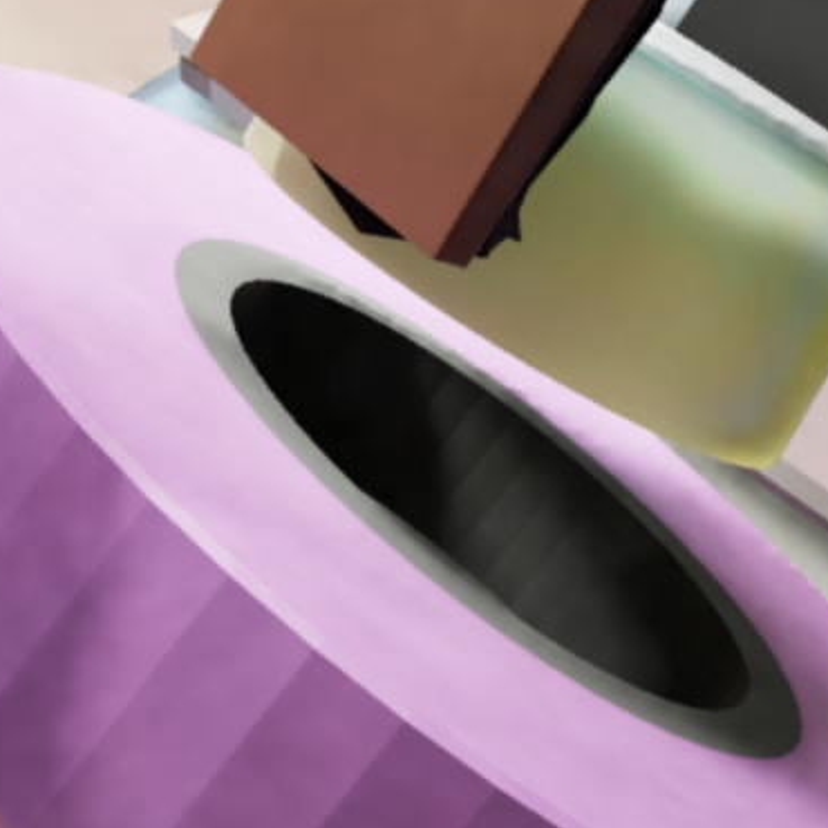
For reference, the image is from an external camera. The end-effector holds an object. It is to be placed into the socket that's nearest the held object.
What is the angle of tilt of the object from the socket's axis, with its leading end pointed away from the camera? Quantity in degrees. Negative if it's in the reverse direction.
-3
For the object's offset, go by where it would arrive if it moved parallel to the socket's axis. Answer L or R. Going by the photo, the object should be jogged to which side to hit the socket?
R
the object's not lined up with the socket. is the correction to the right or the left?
to the right
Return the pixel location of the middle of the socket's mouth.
(493, 487)
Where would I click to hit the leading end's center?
(512, 294)
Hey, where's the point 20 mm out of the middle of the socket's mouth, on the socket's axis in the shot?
(651, 289)
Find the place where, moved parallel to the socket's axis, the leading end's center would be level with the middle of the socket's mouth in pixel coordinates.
(417, 414)
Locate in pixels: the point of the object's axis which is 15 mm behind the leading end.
(613, 131)
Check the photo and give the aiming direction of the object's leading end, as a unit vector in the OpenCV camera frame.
[-0.52, 0.84, 0.15]
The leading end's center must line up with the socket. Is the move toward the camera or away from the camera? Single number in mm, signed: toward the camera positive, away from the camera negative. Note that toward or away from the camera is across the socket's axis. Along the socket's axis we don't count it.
+3.1
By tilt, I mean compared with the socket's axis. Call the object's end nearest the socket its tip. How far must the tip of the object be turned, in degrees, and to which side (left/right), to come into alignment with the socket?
6 degrees, left
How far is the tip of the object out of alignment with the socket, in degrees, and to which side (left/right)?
6 degrees, right
